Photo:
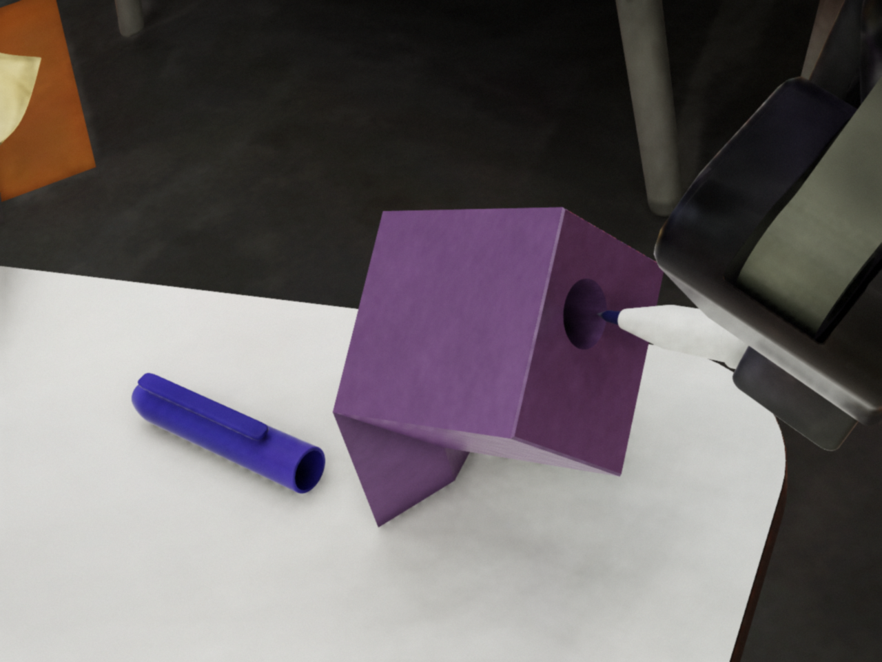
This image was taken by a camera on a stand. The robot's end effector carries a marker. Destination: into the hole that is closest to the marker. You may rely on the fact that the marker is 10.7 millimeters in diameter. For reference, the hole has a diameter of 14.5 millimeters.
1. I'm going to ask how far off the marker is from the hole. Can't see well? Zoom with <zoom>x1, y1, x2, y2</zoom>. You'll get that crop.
<zoom>480, 170, 750, 440</zoom>
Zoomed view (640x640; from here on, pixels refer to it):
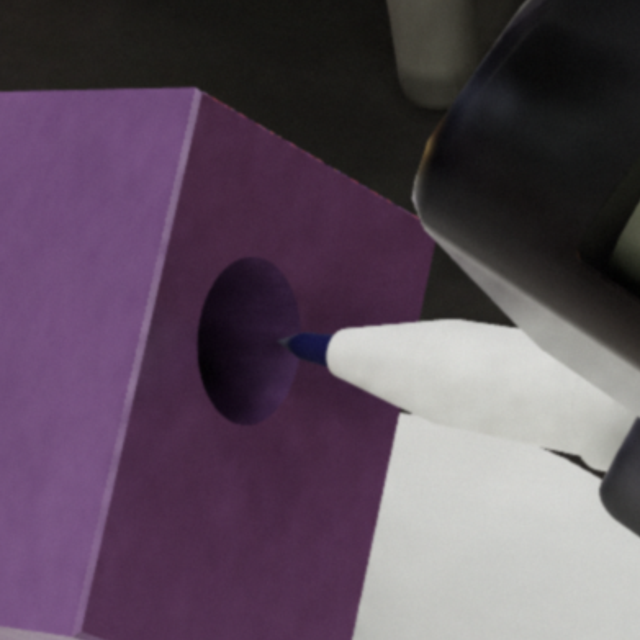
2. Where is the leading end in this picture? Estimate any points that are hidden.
(276, 340)
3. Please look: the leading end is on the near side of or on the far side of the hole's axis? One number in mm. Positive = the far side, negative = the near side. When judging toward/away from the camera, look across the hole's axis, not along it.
-0.2
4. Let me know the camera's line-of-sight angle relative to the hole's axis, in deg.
52.5°
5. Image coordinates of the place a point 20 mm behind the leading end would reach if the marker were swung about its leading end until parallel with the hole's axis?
(475, 351)
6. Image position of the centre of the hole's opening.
(250, 341)
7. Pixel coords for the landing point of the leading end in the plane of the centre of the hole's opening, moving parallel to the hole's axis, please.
(248, 339)
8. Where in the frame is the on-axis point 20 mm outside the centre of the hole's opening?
(445, 351)
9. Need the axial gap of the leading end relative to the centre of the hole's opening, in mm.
3.0 mm
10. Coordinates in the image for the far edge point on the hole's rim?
(300, 343)
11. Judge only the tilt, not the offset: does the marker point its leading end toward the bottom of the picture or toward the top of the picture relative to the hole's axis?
up
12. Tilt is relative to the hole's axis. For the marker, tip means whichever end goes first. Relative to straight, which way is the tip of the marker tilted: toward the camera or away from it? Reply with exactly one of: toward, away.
away
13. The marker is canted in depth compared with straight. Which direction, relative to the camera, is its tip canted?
Away from the camera
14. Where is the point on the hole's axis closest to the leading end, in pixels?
(278, 342)
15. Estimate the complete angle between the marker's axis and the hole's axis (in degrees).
6.2°
